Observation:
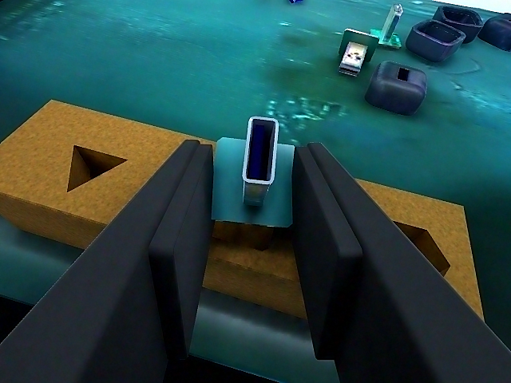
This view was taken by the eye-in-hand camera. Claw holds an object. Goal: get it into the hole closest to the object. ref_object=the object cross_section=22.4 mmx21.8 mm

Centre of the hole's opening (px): (240, 206)
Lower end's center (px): (253, 183)
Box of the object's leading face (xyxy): [206, 140, 296, 229]
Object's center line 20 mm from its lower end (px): (258, 154)
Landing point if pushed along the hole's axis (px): (250, 208)
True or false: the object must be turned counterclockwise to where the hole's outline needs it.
False
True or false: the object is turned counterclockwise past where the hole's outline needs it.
True
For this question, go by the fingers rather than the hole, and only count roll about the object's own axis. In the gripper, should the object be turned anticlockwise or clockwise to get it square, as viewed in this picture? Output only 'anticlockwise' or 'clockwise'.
anticlockwise
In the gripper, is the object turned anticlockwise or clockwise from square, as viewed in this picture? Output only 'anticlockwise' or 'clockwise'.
clockwise
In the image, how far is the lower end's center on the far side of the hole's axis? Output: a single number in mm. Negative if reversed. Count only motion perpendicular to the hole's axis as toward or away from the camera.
-0.1
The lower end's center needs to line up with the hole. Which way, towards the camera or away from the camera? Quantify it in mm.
Away, 0.1 mm
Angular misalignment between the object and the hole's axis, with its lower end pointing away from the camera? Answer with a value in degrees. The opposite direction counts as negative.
20
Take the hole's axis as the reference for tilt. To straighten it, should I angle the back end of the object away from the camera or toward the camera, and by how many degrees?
Away from the camera, 20 degrees
